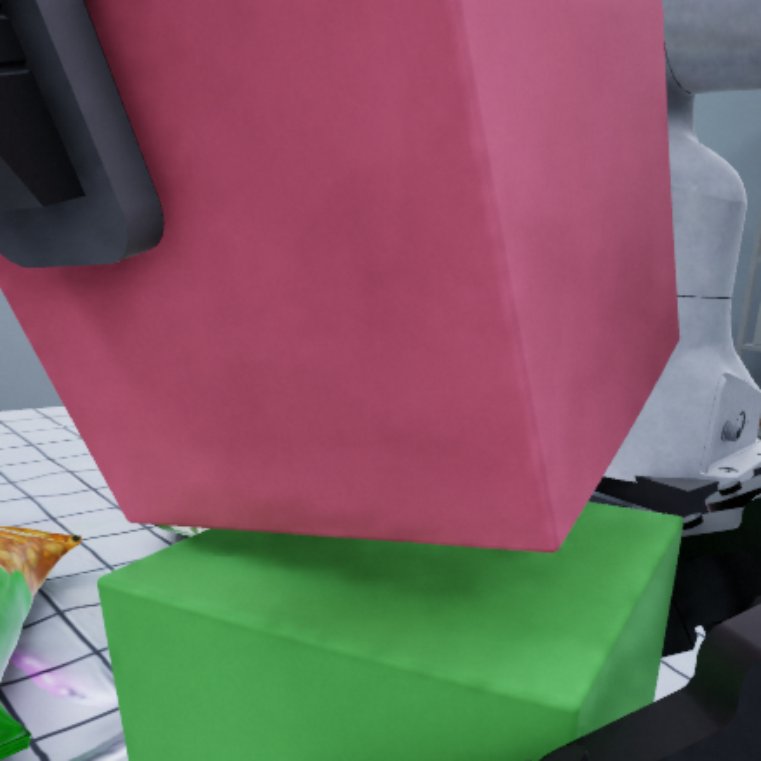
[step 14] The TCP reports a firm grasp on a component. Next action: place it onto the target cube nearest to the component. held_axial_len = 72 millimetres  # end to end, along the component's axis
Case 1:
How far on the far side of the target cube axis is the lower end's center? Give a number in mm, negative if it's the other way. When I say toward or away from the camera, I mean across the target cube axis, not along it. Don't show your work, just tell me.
11

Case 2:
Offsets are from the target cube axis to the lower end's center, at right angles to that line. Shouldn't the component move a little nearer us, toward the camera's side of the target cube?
Yes

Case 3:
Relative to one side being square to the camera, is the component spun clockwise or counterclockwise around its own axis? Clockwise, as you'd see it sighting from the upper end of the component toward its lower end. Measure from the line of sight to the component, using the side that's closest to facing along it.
clockwise

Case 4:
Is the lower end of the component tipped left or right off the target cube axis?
right

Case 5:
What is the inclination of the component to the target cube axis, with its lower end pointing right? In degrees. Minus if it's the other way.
15.1

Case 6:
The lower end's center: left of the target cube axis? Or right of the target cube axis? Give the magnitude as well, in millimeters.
left, 2 mm

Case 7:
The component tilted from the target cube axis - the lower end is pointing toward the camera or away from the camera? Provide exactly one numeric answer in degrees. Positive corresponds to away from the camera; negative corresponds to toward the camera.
9.4

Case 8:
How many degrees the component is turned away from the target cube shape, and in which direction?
2.0° clockwise

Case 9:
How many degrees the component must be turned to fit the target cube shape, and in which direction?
2.0° counterclockwise
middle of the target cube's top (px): x=439, y=539
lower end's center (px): x=432, y=425
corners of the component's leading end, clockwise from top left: x=126, y=526, x=368, y=356, x=686, y=342, x=557, y=559
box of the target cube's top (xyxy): [88, 457, 686, 708]
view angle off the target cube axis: 68.2°
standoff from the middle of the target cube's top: 16 mm
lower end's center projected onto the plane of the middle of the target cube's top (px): x=430, y=517
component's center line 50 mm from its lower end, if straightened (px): x=439, y=78
